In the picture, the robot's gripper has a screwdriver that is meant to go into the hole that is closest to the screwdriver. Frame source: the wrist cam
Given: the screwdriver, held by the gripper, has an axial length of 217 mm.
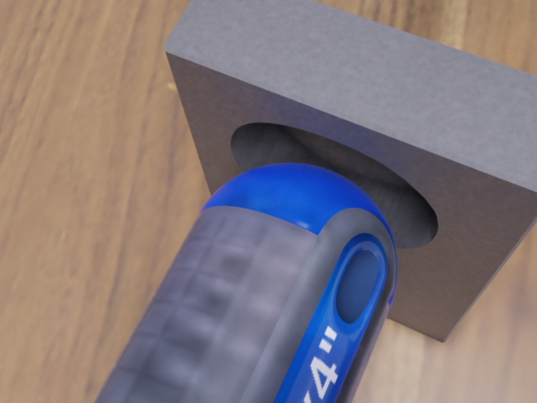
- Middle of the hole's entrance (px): (329, 190)

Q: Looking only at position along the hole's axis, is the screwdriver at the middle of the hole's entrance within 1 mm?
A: Yes
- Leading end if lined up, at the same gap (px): (328, 192)
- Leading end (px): (328, 187)
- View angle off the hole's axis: 68 degrees

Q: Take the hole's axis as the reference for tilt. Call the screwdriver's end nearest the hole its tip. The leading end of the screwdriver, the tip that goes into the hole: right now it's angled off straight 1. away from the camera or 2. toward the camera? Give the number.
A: 1

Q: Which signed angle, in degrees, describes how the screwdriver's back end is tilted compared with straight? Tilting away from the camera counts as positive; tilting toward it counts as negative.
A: -7°
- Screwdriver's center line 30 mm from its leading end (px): (251, 345)
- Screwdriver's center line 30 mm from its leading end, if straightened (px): (250, 350)
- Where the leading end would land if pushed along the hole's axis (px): (329, 185)
